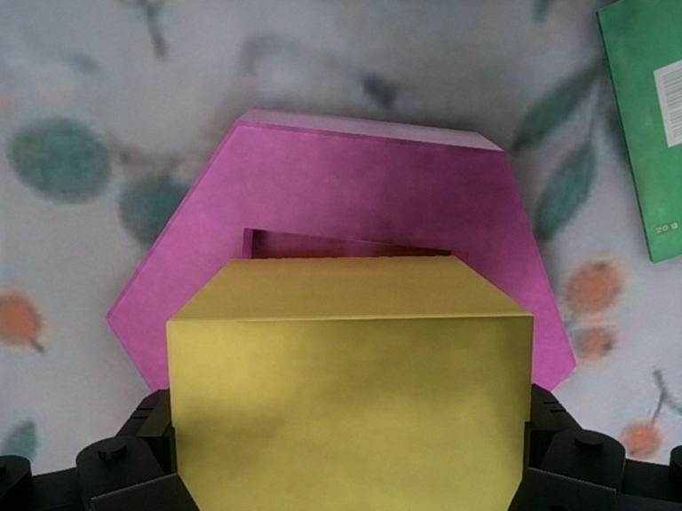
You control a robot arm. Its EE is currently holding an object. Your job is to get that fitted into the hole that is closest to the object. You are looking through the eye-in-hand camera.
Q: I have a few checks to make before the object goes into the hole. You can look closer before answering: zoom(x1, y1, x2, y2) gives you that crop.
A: zoom(200, 90, 620, 510)
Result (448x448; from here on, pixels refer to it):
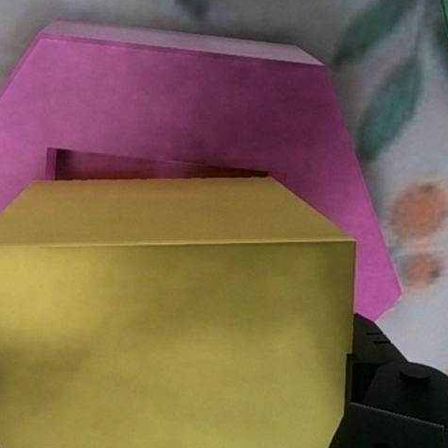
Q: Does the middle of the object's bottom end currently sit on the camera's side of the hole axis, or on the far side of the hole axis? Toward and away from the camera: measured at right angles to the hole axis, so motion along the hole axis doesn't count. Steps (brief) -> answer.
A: Leading end at [155, 297], hole at [154, 270]
Gap along the axis ≈ 9.4 mm
Pushed straight in, it lands at [155, 281]
Its miss has a component of 11.2 px away from the camera
Scale that way ≈ 2.84 px/mm
Offset = 11.2 / 2.84 = 3.9 mm
Answer: far side
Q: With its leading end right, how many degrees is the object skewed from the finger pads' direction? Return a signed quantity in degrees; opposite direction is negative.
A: 0
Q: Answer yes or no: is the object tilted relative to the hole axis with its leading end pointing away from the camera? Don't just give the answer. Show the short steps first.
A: If it were straight, the object would be seen about 31° from end-on
It's seen about 20° from end-on
Its rear end leans 31 - 20 = 11° towards the camera, so its leading end points away from the camera
Answer: yes
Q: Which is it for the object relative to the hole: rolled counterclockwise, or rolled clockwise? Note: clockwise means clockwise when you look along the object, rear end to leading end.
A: counterclockwise
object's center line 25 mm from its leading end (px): [156, 331]
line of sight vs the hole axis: 29 deg
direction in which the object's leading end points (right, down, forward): [-0.01, -0.16, 0.99]
